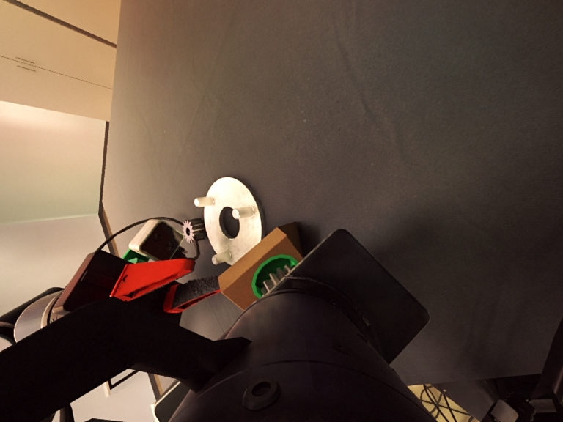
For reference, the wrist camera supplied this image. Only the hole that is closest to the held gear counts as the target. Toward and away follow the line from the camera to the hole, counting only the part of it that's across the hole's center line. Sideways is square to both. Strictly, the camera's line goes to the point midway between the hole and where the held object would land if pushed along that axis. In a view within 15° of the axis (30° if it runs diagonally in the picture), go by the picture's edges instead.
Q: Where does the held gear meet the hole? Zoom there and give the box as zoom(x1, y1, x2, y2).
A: zoom(240, 230, 340, 330)
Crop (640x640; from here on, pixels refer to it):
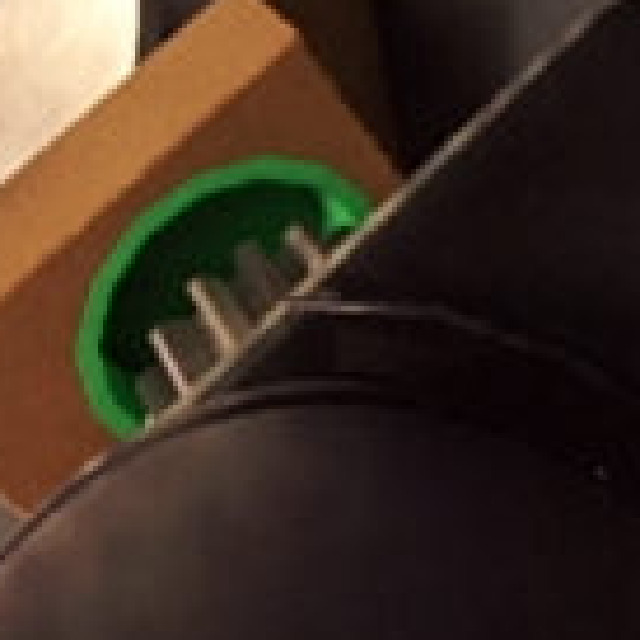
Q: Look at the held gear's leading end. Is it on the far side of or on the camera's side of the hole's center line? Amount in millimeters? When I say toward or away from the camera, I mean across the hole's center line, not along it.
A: far side, 1.8 mm
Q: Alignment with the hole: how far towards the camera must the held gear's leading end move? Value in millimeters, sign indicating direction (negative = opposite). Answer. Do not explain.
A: 1.8
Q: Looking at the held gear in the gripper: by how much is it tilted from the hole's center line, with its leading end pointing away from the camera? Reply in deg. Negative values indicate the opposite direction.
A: -8
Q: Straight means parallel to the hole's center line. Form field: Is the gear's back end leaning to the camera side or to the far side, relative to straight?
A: The back end leans 8° to the far side.
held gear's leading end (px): [272, 341]
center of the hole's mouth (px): [240, 312]
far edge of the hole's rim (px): [301, 401]
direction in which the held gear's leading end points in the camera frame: [-0.44, -0.38, 0.81]
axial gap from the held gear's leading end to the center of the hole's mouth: 7.0 mm
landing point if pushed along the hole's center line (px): [253, 313]
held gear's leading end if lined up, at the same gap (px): [259, 340]
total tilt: 8°
